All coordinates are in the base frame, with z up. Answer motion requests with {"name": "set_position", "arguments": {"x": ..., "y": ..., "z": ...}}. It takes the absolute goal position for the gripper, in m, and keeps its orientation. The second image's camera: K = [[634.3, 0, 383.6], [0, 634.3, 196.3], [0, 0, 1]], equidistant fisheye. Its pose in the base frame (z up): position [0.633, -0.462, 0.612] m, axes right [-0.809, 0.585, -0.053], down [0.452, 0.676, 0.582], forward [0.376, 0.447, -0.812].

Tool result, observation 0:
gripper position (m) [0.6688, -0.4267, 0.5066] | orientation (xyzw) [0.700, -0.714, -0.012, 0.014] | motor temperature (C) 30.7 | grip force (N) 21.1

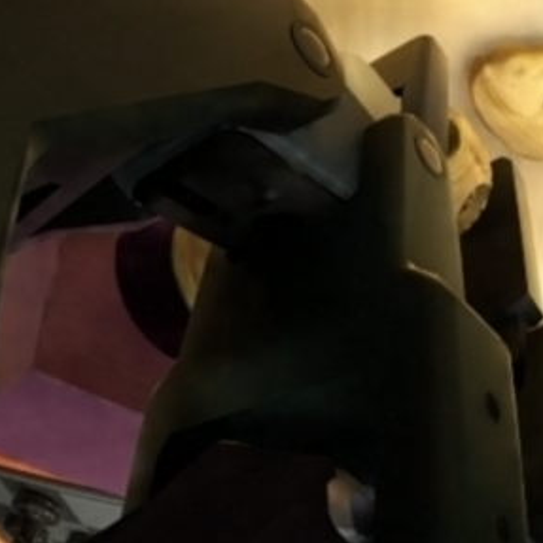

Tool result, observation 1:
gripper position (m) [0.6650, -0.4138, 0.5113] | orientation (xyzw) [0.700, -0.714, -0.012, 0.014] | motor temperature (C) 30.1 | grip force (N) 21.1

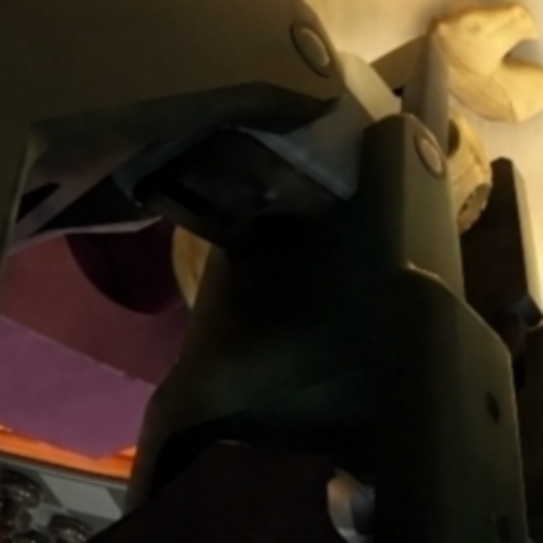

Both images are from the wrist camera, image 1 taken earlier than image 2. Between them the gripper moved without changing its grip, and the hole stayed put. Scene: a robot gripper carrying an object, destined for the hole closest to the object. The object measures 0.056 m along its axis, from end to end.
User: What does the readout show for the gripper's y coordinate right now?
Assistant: -0.4138

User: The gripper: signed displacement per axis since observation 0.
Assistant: [-0.0038, 0.0129, 0.0047]
